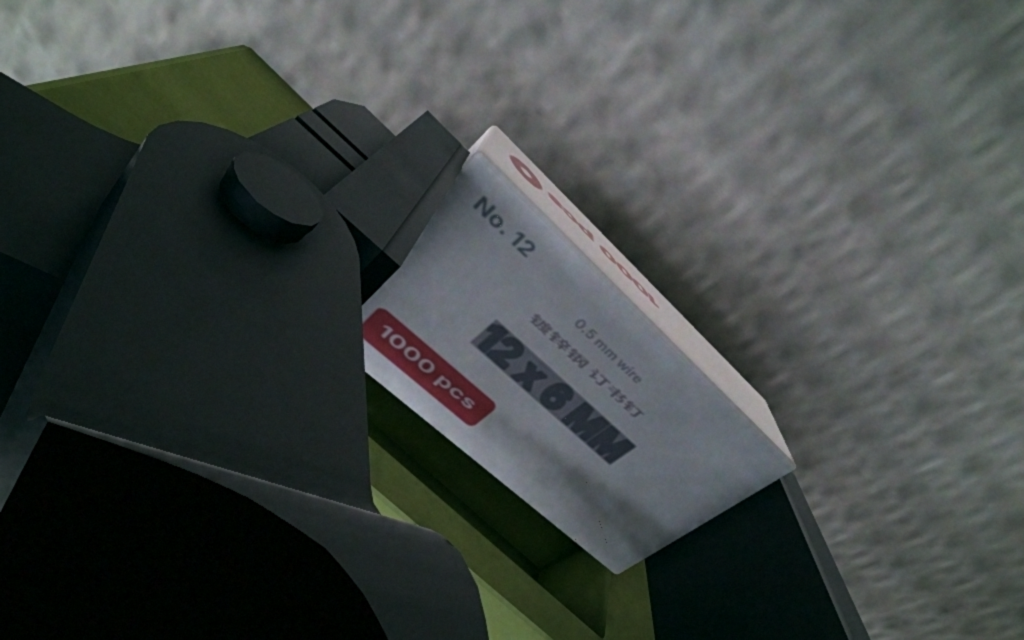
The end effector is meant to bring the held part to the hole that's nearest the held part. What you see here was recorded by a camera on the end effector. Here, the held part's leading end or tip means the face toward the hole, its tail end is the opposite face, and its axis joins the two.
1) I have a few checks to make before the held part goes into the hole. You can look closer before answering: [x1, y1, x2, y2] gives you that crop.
[100, 20, 720, 640]
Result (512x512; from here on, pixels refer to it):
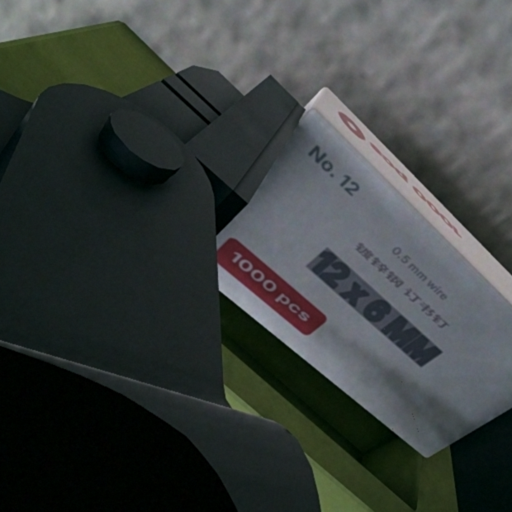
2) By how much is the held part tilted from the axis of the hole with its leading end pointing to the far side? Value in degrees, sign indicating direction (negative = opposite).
-6
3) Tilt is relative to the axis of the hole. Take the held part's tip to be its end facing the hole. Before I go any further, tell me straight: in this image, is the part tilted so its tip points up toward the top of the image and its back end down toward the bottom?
No
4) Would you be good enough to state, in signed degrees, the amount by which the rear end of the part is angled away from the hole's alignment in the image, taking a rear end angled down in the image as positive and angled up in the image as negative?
-3°
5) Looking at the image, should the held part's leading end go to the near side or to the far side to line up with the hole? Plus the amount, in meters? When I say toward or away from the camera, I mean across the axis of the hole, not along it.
0.0007 m to the near side
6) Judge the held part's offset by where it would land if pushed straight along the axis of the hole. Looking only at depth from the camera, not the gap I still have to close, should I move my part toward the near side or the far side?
Toward the near side.
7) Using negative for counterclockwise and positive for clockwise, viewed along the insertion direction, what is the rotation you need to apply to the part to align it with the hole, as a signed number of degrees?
+4°
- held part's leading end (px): (316, 337)
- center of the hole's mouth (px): (304, 357)
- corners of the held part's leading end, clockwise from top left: (204, 212), (421, 398), (426, 460), (171, 253)
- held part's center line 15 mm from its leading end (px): (380, 287)
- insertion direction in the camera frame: [-0.68, 0.55, 0.49]
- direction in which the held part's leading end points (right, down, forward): [-0.70, 0.61, 0.38]
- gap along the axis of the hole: 0.0039 m
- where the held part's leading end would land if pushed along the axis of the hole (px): (301, 348)
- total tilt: 7°
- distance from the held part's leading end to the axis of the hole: 0.0019 m
